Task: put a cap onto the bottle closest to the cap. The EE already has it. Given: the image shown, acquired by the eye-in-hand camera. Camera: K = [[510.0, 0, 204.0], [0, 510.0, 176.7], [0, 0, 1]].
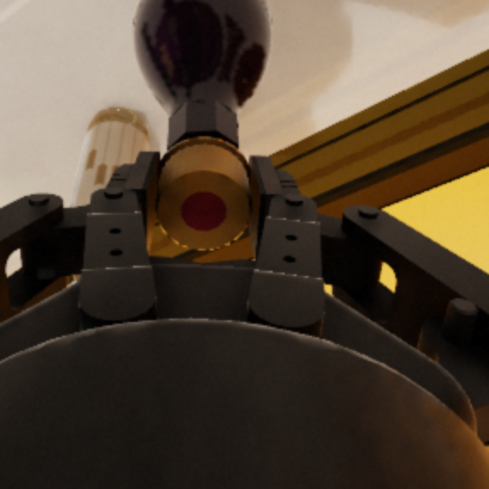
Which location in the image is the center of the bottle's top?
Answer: [204, 157]
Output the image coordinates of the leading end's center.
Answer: [203, 181]
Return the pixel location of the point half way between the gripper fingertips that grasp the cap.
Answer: [203, 186]
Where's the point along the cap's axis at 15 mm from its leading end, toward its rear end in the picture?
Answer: [203, 203]
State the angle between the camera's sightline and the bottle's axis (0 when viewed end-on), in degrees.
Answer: 44 deg
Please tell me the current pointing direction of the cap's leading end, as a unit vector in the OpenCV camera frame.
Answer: [0.00, -0.45, 0.89]
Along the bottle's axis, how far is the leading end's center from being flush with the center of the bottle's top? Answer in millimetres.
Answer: 8 mm
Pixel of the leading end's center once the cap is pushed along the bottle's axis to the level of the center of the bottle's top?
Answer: [203, 165]
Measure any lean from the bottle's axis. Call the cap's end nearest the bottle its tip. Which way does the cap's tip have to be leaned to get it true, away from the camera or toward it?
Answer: Toward
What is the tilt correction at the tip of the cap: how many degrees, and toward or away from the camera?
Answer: 20° toward the camera
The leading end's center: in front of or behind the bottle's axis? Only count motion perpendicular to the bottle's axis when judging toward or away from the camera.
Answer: Behind
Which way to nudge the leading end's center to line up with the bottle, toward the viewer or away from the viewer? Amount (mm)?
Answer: Toward, 4 mm
